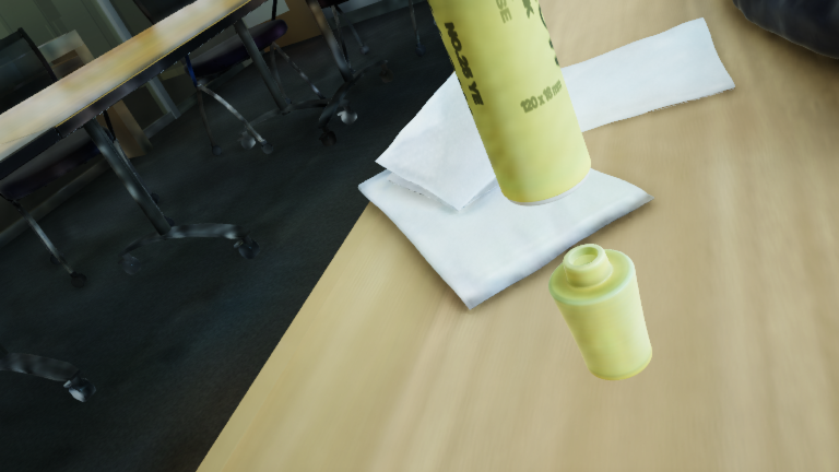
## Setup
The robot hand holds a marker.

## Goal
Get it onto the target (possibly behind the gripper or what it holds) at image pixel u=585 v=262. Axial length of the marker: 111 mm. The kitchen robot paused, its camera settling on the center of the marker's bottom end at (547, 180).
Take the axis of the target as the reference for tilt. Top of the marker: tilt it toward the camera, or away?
Away
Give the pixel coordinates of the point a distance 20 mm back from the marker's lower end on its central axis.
(515, 91)
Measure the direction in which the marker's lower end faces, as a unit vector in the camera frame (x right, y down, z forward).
[0.39, 0.78, 0.49]
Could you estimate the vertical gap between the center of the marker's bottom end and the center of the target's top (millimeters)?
21.5
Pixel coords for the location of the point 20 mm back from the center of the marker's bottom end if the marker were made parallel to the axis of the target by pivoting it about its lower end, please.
(514, 90)
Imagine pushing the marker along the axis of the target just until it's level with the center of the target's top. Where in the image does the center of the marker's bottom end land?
(577, 265)
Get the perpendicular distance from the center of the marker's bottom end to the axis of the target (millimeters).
1.7
